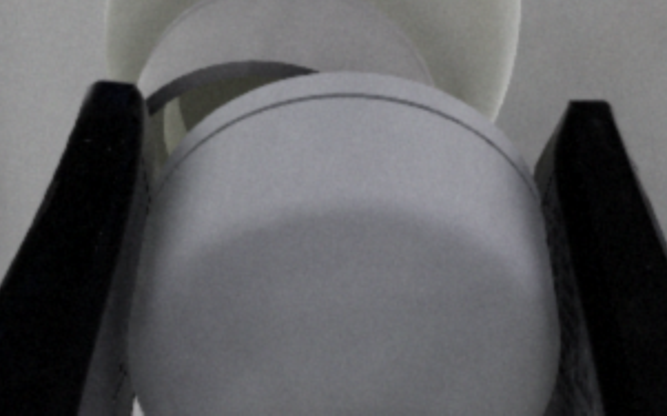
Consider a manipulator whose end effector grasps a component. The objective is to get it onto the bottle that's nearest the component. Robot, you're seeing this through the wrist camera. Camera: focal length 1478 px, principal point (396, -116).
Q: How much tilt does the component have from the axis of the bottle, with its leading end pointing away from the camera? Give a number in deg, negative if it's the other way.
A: -4.8
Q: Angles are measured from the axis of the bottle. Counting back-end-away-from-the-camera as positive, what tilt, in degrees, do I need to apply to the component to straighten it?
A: -4.8 degrees
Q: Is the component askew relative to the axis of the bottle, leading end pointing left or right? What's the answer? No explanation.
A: left
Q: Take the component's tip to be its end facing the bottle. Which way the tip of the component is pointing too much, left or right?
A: It points too much to the left.
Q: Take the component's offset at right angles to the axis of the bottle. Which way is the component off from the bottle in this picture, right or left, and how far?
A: Right, 8 mm
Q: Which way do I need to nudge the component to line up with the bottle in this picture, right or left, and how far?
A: Left, 8 mm
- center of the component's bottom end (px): (345, 238)
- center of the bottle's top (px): (265, 208)
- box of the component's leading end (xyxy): [146, 71, 543, 387]
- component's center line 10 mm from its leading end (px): (345, 309)
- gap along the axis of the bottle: 5 mm
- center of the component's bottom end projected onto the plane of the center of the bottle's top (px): (349, 213)
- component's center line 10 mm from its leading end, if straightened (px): (335, 300)
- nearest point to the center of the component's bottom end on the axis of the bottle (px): (258, 233)
